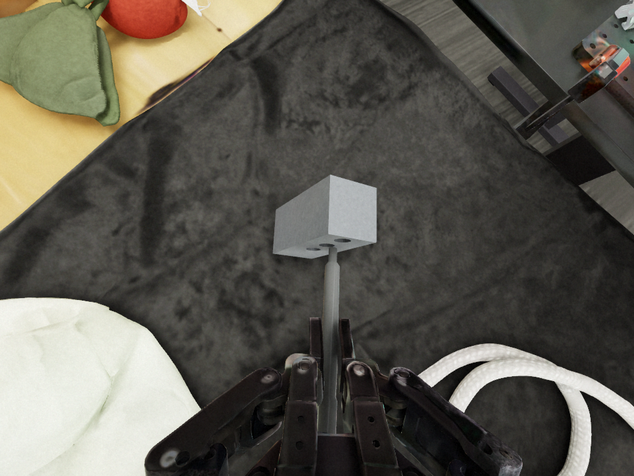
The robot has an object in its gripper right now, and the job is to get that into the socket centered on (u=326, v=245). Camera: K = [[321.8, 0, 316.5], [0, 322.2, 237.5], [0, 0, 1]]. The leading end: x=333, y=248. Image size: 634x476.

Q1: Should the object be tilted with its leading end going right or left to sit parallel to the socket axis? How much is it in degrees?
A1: 0°
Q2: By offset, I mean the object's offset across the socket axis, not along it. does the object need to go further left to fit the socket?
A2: yes
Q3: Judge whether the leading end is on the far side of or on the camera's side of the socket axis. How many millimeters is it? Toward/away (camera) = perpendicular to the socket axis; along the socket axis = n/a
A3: Unclear from this view: probably between 2.0 mm to the camera's side and 13.0 mm to the far side. A closer look or another angle would help.
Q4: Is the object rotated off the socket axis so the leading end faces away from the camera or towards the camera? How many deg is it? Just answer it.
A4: away, 14°
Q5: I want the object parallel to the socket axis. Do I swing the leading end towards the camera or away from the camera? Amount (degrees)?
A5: towards, 14°
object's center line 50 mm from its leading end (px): x=330, y=319
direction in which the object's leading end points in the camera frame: [0.06, -0.89, 0.46]
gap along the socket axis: 1.3 mm
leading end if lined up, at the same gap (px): x=326, y=247
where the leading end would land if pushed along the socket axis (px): x=333, y=247
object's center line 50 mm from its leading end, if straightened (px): x=330, y=321
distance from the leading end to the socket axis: 7.2 mm
